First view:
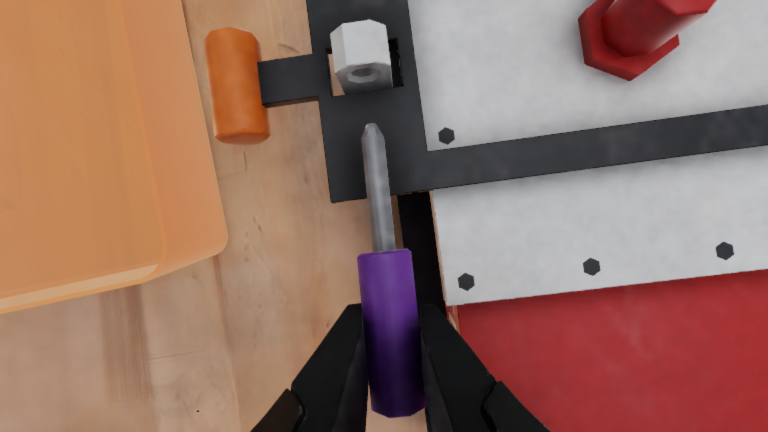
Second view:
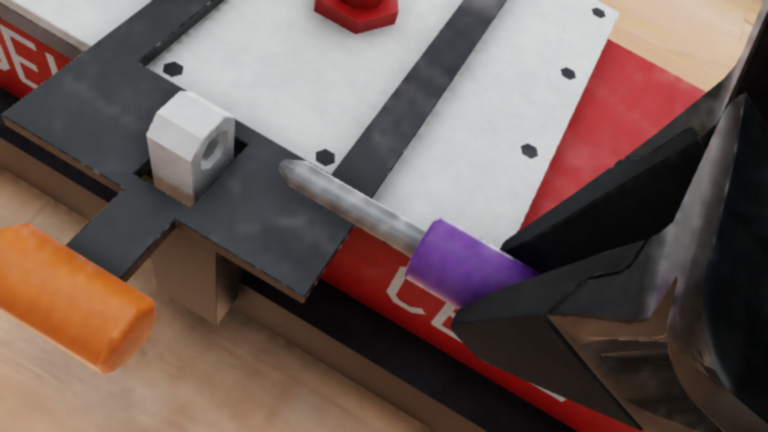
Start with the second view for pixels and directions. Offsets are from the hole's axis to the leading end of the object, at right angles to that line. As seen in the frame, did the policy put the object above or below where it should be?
Above

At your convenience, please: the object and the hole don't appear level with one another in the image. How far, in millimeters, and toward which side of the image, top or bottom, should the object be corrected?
Toward the bottom, 5 mm

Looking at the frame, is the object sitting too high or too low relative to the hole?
Too high

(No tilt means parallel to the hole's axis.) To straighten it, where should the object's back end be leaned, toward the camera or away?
It should be leaned away from the camera.

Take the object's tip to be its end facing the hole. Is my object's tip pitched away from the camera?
Yes.

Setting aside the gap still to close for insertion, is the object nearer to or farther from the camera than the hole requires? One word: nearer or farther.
nearer

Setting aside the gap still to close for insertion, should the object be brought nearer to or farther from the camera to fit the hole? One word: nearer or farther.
farther

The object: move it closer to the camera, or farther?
Farther
